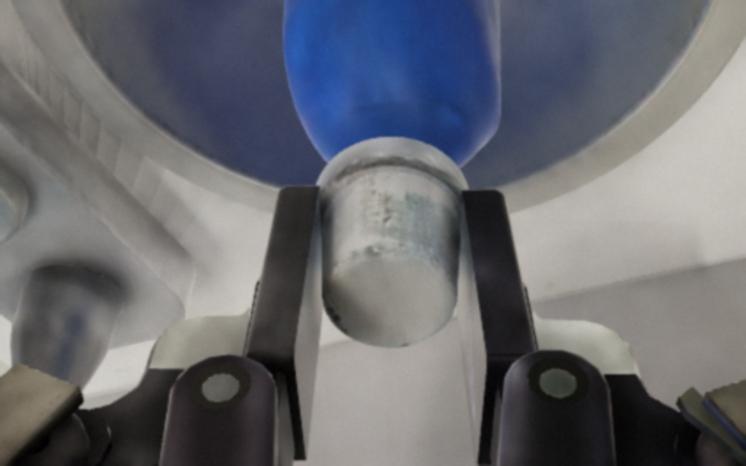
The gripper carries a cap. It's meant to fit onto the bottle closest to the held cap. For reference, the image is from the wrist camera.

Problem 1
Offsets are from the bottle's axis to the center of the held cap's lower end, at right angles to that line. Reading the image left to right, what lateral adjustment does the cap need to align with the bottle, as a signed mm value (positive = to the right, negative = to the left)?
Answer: -0.8 mm
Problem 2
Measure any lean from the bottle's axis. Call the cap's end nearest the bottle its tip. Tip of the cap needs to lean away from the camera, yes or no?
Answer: No
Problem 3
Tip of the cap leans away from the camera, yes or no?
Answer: Yes
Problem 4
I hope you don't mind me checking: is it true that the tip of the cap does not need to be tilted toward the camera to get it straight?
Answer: No
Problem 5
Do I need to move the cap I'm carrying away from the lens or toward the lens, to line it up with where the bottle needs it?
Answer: I need to move it away from the lens.
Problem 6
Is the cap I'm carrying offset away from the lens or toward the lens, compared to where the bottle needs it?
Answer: It's offset toward the lens.
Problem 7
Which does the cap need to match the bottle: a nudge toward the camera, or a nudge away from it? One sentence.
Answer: It needs a nudge away from the camera.
